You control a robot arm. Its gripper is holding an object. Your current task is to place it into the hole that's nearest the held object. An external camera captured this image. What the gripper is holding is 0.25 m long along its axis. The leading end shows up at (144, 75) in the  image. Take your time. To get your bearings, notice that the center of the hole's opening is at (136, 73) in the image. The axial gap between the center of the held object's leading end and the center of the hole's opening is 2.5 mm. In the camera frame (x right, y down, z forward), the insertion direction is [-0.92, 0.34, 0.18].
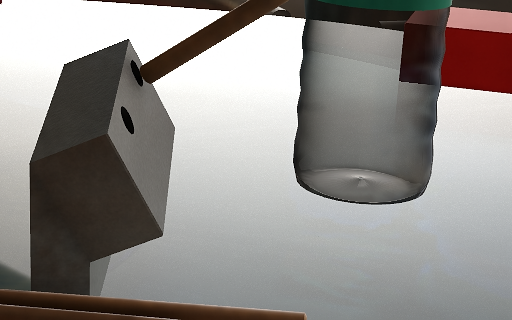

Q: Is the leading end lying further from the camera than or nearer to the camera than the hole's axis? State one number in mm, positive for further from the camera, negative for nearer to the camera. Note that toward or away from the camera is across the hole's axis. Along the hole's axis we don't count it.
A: -1

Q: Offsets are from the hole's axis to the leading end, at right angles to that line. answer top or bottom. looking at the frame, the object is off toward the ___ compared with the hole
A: bottom

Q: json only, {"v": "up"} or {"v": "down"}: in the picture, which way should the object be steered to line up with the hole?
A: {"v": "up"}

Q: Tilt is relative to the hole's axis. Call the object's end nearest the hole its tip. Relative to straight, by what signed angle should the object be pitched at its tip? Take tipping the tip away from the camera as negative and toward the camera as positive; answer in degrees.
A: +12°

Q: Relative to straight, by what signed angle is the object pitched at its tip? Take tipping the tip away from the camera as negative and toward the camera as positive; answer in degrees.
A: -12°

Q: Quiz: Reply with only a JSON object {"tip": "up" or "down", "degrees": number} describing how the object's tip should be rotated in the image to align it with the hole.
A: {"tip": "up", "degrees": 9}

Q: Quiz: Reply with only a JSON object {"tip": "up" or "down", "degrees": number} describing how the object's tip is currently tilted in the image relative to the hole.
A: {"tip": "down", "degrees": 9}
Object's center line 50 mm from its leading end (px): (261, 4)
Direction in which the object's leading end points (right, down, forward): [-0.81, 0.43, 0.40]
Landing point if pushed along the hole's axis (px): (138, 78)
